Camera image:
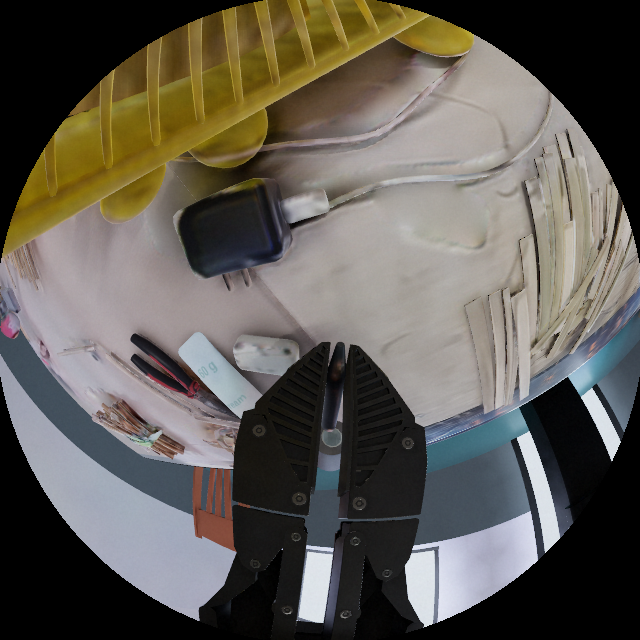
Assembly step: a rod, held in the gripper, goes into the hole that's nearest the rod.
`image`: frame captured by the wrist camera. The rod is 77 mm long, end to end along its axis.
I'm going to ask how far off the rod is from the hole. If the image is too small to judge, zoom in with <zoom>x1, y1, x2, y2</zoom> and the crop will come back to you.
<zoom>260, 380, 360, 480</zoom>
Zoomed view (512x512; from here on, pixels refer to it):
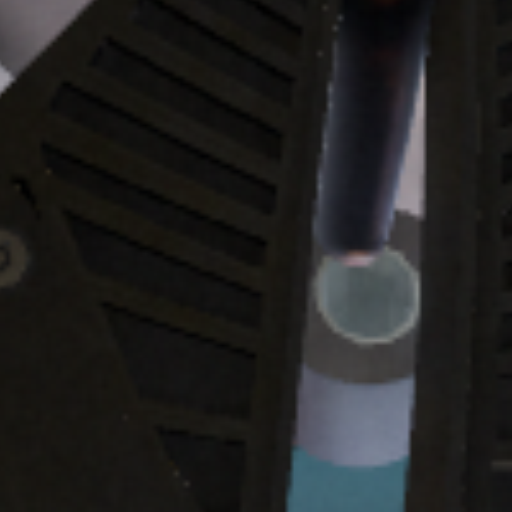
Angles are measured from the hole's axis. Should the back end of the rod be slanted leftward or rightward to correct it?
It should be slanted leftward.
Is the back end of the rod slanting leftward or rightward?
It slants rightward.
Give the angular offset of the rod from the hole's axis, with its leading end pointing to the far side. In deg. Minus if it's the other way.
-1
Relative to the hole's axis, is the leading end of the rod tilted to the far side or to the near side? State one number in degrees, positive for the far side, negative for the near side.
-1
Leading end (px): (349, 234)
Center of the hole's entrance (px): (368, 291)
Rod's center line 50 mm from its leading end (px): (385, 7)
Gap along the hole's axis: 21.6 mm
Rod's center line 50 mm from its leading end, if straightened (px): (358, 8)
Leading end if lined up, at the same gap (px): (373, 226)
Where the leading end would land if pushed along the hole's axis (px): (346, 299)
